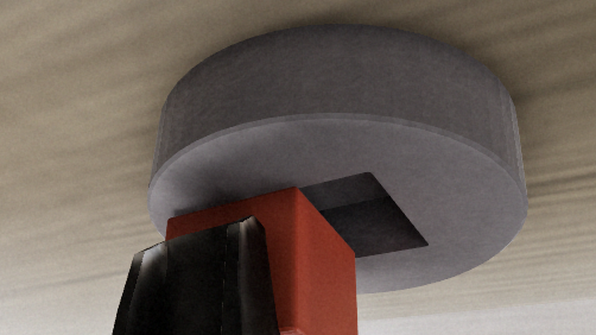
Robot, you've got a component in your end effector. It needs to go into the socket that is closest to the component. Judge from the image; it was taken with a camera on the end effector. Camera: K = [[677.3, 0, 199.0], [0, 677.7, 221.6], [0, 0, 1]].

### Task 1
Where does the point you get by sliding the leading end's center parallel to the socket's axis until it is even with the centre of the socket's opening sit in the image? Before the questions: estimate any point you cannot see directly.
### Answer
[263, 231]
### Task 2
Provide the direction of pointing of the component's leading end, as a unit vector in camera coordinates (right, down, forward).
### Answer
[0.07, -0.87, 0.49]
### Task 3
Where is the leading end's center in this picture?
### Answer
[263, 234]
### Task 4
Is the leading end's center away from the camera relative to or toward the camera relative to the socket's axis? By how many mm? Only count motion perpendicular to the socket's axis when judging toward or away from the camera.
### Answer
Away, 3.6 mm
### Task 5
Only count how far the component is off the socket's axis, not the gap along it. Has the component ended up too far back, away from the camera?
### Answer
Yes
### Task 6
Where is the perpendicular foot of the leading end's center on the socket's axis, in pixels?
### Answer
[327, 229]
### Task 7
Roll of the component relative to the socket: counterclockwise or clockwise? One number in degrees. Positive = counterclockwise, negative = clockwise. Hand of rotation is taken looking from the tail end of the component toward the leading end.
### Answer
-2
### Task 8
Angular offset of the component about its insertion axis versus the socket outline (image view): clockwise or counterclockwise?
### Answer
clockwise
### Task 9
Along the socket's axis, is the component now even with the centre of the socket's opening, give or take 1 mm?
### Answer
Yes
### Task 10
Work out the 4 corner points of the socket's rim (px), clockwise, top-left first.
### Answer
[220, 206], [370, 171], [430, 245], [295, 268]
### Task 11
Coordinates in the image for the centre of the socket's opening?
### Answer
[327, 226]
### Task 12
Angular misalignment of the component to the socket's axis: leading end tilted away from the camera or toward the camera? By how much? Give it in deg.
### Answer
Away, 2 degrees
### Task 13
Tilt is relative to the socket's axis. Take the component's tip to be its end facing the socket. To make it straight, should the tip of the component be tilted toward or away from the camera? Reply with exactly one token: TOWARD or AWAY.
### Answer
TOWARD
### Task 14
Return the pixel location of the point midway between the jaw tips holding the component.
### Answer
[245, 272]
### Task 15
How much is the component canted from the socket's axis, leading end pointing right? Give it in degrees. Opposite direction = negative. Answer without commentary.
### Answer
-2
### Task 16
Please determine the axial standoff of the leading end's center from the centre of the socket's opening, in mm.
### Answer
0.7 mm
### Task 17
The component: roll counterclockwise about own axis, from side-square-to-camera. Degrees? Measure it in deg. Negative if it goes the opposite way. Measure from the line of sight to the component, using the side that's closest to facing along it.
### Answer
29
